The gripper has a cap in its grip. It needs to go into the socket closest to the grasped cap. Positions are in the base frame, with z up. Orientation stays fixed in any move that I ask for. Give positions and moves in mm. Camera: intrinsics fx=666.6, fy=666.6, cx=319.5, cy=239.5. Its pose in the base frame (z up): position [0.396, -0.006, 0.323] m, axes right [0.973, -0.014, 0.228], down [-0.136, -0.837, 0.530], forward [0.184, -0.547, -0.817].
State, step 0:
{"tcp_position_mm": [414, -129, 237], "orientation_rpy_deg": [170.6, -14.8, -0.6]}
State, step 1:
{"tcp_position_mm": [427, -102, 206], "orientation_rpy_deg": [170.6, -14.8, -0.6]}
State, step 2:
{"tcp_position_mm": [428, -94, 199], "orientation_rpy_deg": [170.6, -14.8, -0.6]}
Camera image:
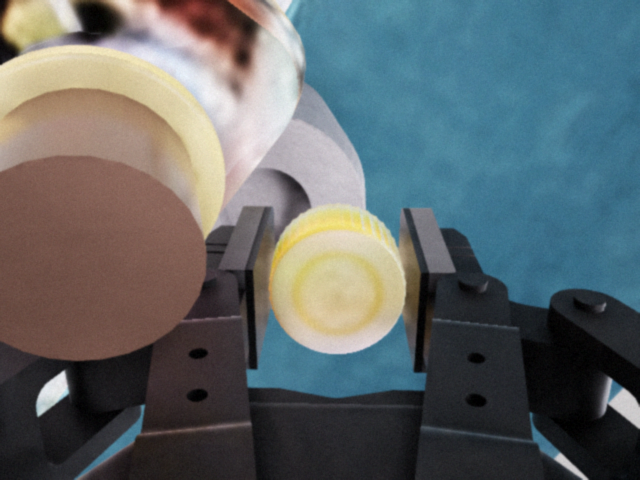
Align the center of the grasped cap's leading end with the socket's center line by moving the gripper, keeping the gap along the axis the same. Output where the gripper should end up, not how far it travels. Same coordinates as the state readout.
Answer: [402, -101, 193]
